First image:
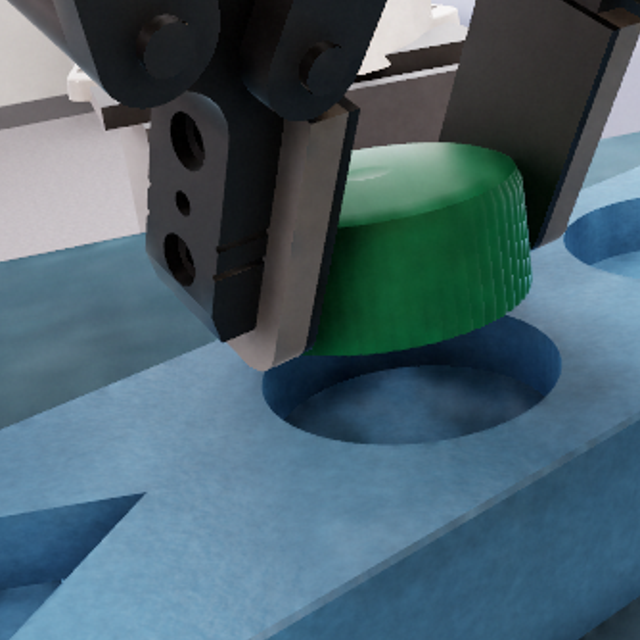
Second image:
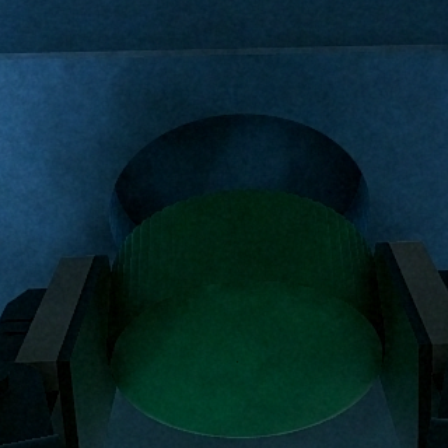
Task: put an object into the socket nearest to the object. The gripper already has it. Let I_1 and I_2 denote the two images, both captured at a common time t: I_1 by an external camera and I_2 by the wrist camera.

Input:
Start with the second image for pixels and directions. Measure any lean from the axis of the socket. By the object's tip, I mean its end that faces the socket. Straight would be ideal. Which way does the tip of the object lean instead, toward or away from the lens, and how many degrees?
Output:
Toward the lens, 4°
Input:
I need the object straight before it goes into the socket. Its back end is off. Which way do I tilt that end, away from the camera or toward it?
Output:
Toward the camera.
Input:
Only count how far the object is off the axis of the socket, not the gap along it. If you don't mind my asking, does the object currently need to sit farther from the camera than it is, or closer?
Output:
closer
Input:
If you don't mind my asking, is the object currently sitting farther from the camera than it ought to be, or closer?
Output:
farther
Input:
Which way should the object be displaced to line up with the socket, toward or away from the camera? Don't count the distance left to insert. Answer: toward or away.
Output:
toward
